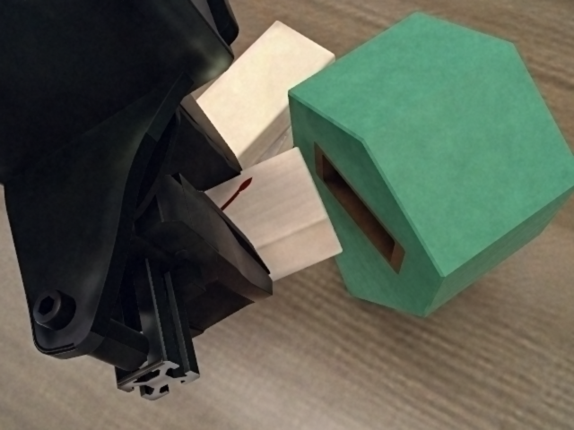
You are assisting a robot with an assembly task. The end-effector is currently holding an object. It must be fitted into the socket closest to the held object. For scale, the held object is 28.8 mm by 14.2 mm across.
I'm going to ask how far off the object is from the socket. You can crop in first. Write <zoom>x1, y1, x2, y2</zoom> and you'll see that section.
<zoom>160, 70, 440, 350</zoom>
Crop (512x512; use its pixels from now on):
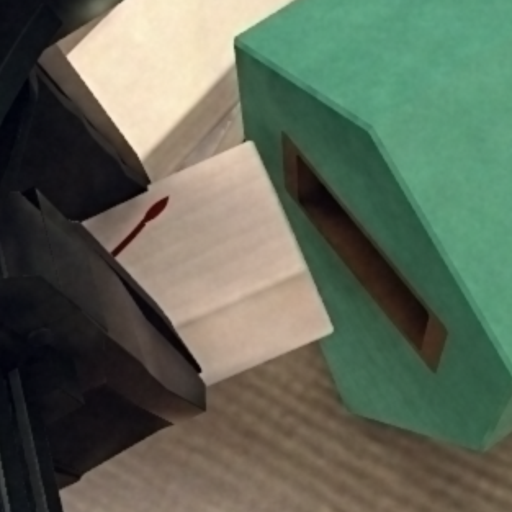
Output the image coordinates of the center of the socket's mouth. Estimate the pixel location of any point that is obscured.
[359, 253]
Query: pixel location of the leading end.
[292, 232]
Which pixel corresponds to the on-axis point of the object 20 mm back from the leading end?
[161, 289]
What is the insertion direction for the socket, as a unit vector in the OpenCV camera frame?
[0.82, -0.54, 0.17]
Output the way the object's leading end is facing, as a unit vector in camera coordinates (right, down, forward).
[0.91, -0.40, -0.07]
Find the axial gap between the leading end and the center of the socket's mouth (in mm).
6.2 mm
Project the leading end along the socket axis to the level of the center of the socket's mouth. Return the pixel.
[328, 208]
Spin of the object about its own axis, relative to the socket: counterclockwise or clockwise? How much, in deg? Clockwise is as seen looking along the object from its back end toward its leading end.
counterclockwise, 24°
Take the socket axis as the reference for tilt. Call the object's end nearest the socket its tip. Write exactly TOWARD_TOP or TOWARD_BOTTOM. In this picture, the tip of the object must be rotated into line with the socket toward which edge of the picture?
TOWARD_TOP
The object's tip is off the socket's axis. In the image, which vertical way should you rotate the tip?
Up
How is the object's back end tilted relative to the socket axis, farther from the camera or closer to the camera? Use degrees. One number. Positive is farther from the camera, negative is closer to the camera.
14
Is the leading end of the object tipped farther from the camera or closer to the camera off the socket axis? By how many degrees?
closer, 14°
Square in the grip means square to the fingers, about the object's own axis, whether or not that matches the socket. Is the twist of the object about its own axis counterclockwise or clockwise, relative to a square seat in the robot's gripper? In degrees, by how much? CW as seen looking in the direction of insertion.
counterclockwise, 11°
